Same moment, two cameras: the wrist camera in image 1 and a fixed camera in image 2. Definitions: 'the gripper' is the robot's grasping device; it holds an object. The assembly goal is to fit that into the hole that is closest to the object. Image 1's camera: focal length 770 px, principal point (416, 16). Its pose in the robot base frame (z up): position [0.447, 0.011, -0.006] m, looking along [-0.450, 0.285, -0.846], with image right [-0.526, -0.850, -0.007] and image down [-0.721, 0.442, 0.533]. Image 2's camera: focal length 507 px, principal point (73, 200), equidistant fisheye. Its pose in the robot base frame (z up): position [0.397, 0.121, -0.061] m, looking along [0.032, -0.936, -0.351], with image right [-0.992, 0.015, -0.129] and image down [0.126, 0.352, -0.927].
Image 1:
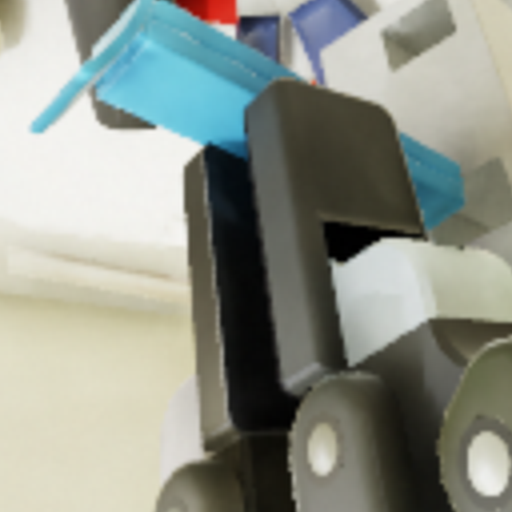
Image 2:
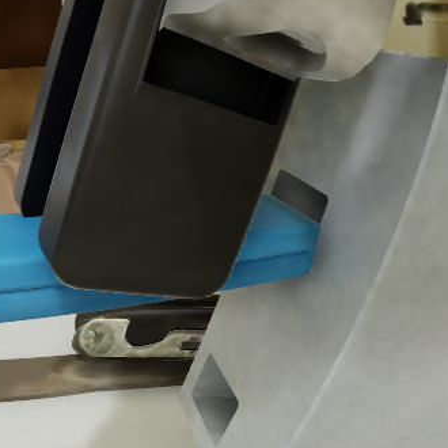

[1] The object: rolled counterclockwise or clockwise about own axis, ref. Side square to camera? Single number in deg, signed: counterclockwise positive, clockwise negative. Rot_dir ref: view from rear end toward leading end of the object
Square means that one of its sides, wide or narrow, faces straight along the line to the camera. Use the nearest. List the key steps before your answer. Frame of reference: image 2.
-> Across its leading end, its midline runs from (283, 256) to (294, 207)
Square to the camera, that would run from (292, 259) to (286, 205)
So it's rolled about 28° clockwise
Final answer: -28
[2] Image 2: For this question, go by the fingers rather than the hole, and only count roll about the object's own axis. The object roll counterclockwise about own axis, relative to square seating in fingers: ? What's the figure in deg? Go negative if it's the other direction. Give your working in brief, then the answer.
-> Across its leading end, its midline runs from (283, 256) to (294, 207)
Square in the fingers, that would run from (283, 256) to (294, 207)
So it's rolled about 0°
Final answer: 0
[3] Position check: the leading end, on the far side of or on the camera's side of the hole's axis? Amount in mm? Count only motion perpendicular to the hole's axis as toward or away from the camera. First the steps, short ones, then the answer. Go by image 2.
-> Image 2: leading end at (289, 232), hole at (291, 213)
Image 1: leading end at (436, 204), hole at (469, 206)
Let g be the gap along the axis, d the offset away from image 2's camera, and s the offset downward in image 2
s ≈ 2.9 mm
In image 2 it looks -0.3 mm out along the axis: 0.82 g + 0.57 d - 0.01 s = -0.3
In image 1 it looks 2.1 mm across the axis (down is positive): -0.89 d - 0.45 s = 2.1
Solving: g = 2.3 mm, d = -3.8 mm
Final answer: camera's side, 3.8 mm
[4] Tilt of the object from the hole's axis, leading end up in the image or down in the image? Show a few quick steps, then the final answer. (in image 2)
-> Leading end at (289, 232)
30 mm back along its center line: (102, 252)
If it were straight, that would be at (99, 193)
The difference has a component of 55.7 px down in the image
At about 7.87 px/mm, that's 55.7 / 7.87 = 7.1 mm
Its rear end leans asin(7.1 / 30) = 14° that way, so its leading end points up in the image
Final answer: up
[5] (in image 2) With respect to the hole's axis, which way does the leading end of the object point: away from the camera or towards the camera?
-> away
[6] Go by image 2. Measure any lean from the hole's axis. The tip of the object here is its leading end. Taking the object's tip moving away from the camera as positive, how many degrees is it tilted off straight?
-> 7°
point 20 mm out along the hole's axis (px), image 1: (396, 168)
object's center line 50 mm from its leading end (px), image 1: (158, 65)
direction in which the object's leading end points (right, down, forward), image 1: [0.73, 0.48, 0.49]
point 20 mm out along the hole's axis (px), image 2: (179, 188)
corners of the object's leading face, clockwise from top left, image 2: (268, 191), (323, 224), (310, 276), (259, 239)
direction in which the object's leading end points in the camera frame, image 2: [0.96, -0.06, 0.28]
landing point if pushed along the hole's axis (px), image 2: (301, 234)
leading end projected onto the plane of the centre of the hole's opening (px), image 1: (444, 208)
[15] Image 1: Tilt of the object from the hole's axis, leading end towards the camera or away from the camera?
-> towards
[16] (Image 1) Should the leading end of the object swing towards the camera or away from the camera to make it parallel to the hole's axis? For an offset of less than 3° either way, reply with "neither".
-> away
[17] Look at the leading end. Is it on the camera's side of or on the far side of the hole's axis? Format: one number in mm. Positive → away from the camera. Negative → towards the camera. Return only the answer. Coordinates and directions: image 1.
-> 4.4
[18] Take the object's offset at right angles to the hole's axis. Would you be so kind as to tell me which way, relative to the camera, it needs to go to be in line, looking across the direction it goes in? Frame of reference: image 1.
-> Toward the camera
